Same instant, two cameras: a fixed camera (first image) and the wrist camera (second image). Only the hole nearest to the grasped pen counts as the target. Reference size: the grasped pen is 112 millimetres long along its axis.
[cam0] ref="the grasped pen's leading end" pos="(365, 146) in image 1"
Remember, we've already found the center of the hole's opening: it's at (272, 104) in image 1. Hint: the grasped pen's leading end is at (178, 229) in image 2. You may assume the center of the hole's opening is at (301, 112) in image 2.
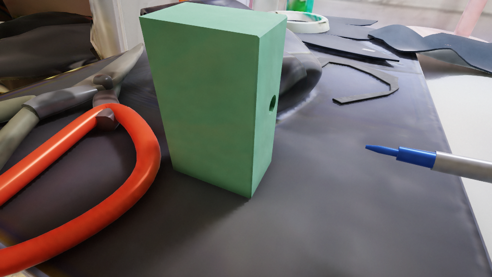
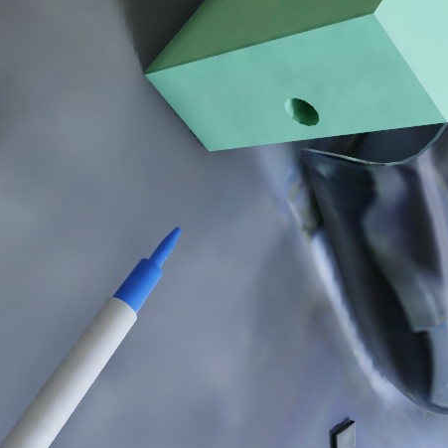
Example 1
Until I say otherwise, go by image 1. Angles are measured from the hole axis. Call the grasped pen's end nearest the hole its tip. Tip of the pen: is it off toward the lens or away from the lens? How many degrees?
Away from the lens, 8°
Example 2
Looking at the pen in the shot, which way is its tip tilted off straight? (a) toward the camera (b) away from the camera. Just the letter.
b
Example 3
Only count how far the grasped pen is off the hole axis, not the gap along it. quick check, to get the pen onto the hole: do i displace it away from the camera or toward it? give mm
away from the camera, 2.1 mm
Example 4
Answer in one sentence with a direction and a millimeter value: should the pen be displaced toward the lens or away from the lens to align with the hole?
It should be displaced 2.1 mm away from the lens.
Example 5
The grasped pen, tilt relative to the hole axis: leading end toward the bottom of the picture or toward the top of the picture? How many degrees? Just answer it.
down, 4°
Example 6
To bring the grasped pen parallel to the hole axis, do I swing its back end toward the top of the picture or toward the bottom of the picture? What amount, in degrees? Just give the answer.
down, 4°
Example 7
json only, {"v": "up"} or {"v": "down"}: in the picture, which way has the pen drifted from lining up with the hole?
{"v": "down"}
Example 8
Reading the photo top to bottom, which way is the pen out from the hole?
Toward the bottom
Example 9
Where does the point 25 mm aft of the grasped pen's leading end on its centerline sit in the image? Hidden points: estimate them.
(463, 166)
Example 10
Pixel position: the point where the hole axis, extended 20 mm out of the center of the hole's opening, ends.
(327, 118)
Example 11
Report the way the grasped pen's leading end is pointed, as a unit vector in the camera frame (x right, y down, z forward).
[-0.87, -0.21, 0.45]
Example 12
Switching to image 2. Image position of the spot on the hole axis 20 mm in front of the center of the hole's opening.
(249, 189)
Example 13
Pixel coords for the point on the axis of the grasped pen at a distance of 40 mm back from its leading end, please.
(36, 429)
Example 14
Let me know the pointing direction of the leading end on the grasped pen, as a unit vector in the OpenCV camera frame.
[0.49, -0.62, 0.62]
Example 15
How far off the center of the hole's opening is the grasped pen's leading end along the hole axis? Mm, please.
33.6 mm
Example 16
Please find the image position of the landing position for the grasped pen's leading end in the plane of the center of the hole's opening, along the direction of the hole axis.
(273, 95)
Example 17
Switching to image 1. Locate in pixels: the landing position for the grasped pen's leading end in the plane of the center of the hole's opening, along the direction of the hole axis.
(266, 120)
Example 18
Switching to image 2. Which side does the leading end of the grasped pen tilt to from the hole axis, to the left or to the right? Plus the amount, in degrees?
0°
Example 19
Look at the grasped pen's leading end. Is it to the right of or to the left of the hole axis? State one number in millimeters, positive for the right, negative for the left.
-6.2
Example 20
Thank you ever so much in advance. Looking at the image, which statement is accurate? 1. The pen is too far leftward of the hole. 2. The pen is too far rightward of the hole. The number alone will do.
1
